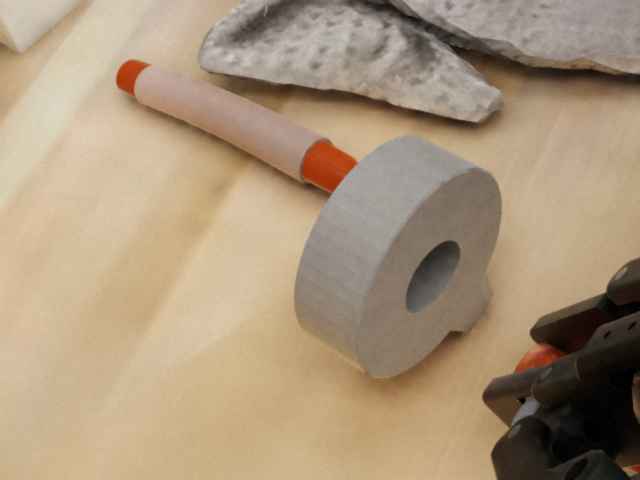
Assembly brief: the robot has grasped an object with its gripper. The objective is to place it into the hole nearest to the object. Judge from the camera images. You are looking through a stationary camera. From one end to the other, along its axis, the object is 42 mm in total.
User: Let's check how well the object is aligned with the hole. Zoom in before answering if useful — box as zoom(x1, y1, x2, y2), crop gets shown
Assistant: zoom(310, 180, 590, 460)
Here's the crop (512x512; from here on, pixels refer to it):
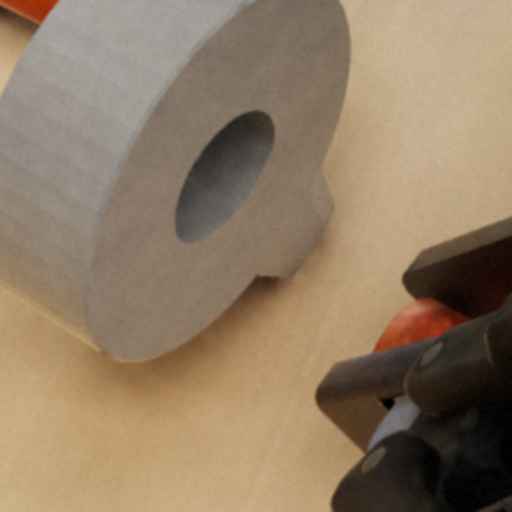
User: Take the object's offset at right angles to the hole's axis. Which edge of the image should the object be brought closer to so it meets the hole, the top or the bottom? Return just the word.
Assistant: top
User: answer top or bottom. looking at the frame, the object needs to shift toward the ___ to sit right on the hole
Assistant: top
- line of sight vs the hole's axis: 65°
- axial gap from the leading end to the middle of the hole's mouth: 33.5 mm
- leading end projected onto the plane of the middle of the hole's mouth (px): [218, 244]
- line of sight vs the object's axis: 67°
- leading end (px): [400, 352]
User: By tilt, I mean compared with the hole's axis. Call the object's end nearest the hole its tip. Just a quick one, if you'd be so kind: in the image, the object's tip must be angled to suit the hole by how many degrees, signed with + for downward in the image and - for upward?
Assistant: -3°
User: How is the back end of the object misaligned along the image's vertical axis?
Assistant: Tilted up
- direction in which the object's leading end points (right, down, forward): [-0.73, -0.37, 0.57]
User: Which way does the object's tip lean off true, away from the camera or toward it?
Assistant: Away
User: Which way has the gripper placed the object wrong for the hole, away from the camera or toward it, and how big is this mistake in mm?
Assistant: Away from the camera, 10.4 mm.
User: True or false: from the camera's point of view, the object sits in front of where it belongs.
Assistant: False
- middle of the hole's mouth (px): [226, 175]
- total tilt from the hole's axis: 6°
